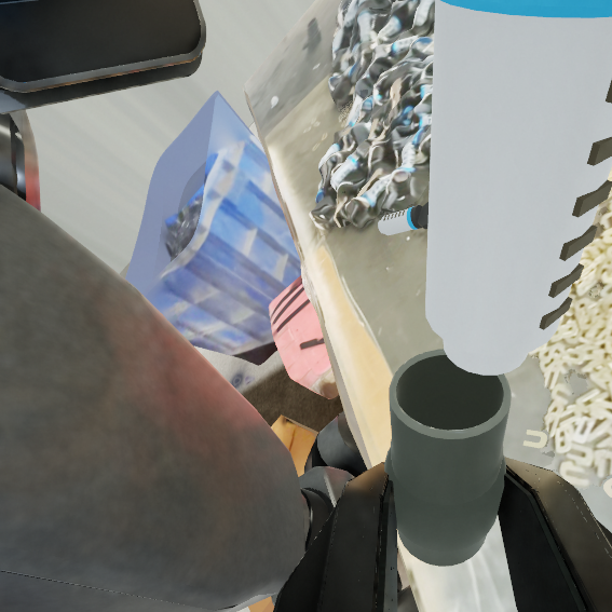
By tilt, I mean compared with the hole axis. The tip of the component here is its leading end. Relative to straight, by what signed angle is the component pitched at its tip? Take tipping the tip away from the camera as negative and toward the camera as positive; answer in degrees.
-2°

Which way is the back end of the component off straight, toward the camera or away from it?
Toward the camera, by 2°.

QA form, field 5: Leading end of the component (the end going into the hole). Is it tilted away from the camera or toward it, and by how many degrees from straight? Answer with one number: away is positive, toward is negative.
2°

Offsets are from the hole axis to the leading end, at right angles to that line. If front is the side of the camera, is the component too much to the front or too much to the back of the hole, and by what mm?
Too much to the front, 11.5 mm.

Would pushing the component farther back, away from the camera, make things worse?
No

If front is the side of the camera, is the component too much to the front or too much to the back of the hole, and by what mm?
Too much to the front, 11.5 mm.

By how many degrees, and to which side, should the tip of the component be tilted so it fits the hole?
3° to the right

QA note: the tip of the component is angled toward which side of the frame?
Left

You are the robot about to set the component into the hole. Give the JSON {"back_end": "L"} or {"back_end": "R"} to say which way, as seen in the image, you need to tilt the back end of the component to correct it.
{"back_end": "L"}

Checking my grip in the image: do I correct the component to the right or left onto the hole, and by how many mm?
Left, 4.5 mm

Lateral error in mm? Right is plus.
4.5 mm

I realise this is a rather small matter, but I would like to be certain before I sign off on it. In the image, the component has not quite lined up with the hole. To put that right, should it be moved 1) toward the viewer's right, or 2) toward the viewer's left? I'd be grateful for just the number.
2
